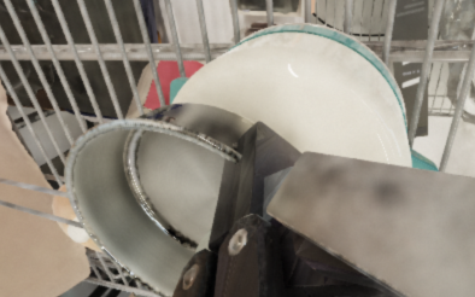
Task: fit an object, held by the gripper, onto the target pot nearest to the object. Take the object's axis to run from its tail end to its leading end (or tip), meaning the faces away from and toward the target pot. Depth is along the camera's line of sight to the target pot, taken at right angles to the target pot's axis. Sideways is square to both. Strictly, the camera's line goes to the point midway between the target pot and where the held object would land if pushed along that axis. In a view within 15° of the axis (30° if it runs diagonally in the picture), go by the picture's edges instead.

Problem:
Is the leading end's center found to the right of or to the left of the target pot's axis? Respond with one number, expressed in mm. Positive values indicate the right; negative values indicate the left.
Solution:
-20
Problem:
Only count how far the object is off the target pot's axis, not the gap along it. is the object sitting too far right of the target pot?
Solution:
no
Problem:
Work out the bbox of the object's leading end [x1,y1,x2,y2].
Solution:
[131, 101, 315, 260]
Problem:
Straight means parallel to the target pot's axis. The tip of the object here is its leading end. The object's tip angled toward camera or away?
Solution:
toward
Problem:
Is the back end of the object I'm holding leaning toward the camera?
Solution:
No.
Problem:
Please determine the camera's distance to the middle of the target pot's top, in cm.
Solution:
14.0 cm
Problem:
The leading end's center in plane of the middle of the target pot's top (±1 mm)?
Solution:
No
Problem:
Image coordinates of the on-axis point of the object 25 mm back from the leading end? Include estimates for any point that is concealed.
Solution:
[189, 236]
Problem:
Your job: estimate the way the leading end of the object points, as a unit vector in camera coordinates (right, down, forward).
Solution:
[0.30, -0.56, 0.78]
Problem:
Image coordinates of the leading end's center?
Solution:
[218, 194]
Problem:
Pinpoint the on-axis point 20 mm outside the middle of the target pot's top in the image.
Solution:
[259, 216]
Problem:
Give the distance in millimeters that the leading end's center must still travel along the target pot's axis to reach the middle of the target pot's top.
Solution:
14 mm
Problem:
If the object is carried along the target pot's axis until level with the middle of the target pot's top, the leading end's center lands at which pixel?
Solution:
[230, 176]
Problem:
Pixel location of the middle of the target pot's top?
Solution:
[272, 188]
